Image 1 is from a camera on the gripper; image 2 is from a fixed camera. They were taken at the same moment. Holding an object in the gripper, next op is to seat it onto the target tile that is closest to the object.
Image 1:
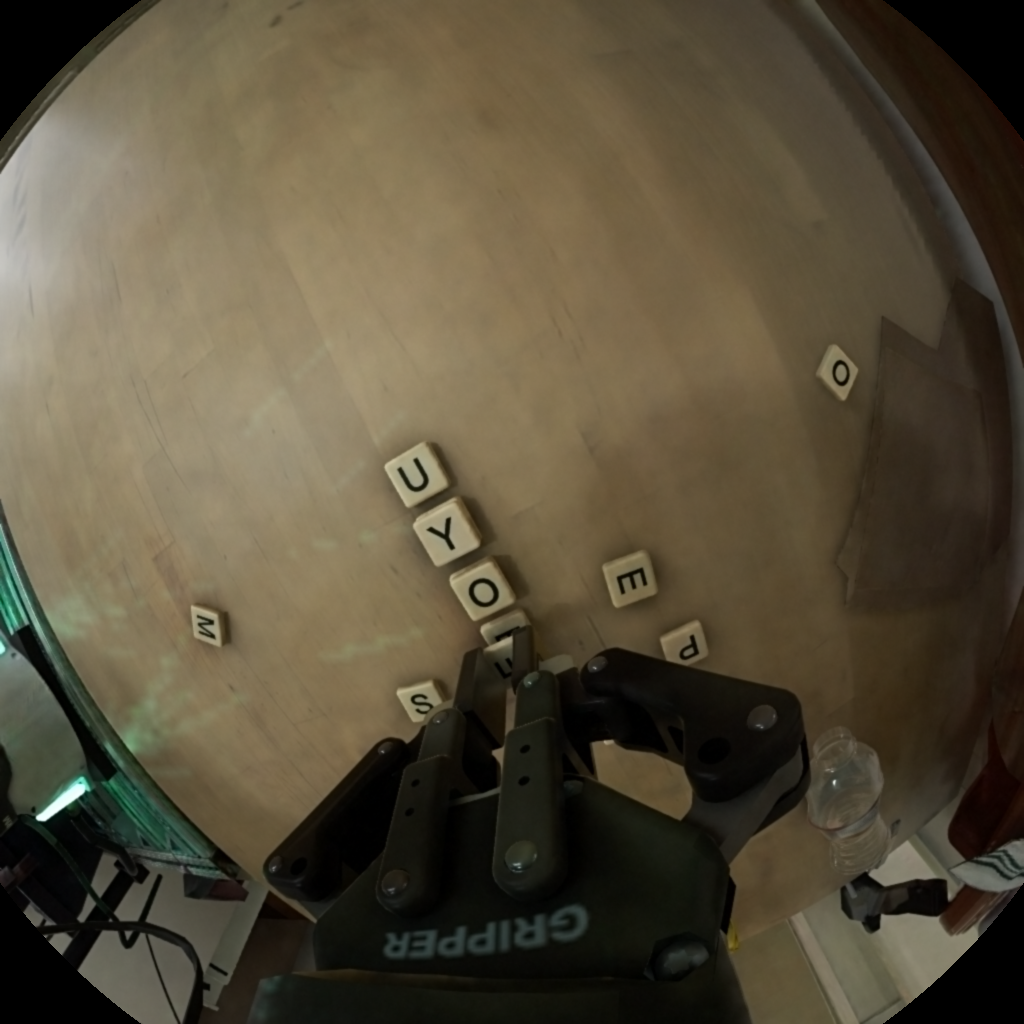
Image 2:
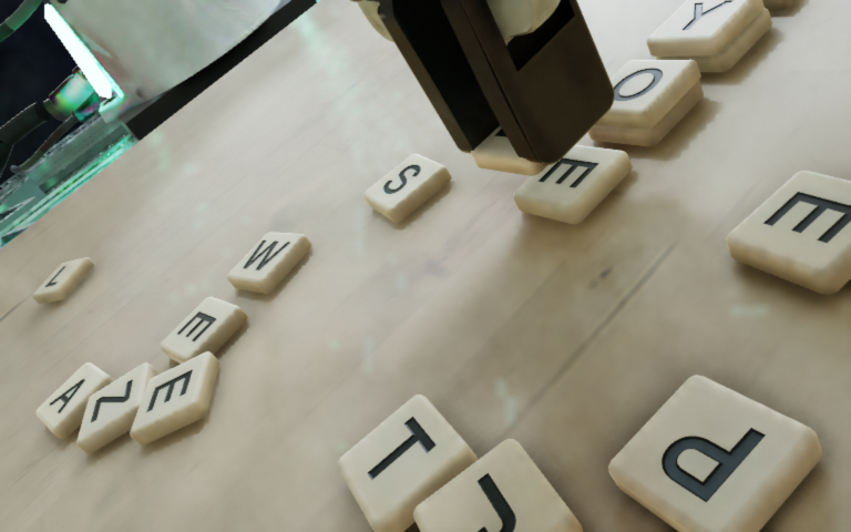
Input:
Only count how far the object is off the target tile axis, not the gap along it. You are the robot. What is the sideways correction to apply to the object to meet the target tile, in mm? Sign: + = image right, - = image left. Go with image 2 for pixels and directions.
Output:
+3.0 mm

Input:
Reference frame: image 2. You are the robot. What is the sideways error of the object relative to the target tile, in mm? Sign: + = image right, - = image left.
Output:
-3.0 mm

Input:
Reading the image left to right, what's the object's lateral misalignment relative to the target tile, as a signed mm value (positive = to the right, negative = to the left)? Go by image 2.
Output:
-3.0 mm

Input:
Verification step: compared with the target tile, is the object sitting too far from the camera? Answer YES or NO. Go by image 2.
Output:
NO
